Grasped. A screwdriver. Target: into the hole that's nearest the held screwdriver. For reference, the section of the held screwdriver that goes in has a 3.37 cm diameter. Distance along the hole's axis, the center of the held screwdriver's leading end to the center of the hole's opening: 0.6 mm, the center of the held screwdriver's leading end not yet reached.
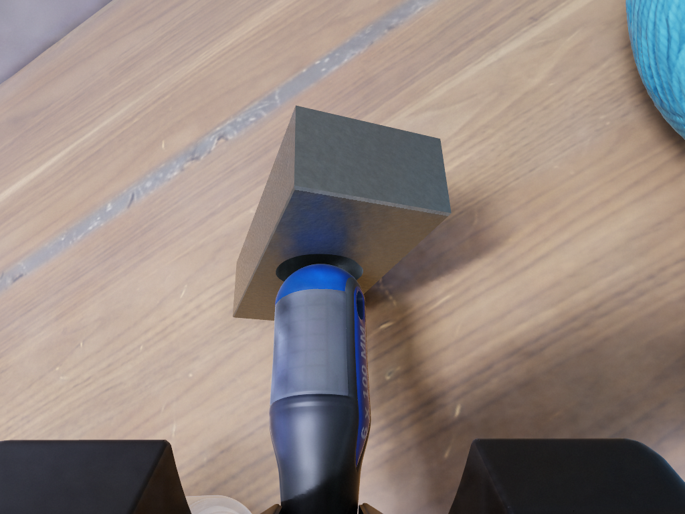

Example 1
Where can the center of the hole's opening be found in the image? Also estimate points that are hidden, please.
(319, 272)
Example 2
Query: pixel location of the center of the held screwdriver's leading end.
(320, 271)
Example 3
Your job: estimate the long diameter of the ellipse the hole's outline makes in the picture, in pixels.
87
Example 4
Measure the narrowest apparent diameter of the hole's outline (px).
35
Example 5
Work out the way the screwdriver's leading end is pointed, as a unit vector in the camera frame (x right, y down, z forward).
[-0.03, -0.86, 0.51]
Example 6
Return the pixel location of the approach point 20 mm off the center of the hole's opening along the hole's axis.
(319, 321)
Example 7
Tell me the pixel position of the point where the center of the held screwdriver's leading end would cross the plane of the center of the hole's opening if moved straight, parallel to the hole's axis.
(320, 270)
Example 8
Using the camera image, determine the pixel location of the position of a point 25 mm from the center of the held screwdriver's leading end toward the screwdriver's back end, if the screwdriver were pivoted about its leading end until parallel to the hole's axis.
(320, 333)
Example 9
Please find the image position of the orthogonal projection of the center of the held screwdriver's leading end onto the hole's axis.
(319, 274)
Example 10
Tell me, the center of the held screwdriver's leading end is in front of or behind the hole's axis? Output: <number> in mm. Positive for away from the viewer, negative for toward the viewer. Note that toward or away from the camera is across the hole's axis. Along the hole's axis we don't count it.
-3
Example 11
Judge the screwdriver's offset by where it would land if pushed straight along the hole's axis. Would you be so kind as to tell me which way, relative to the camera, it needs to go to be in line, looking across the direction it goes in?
Away from the camera
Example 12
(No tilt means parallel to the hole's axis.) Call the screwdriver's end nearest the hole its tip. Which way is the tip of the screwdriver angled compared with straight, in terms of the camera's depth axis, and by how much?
Away from the camera, 5°
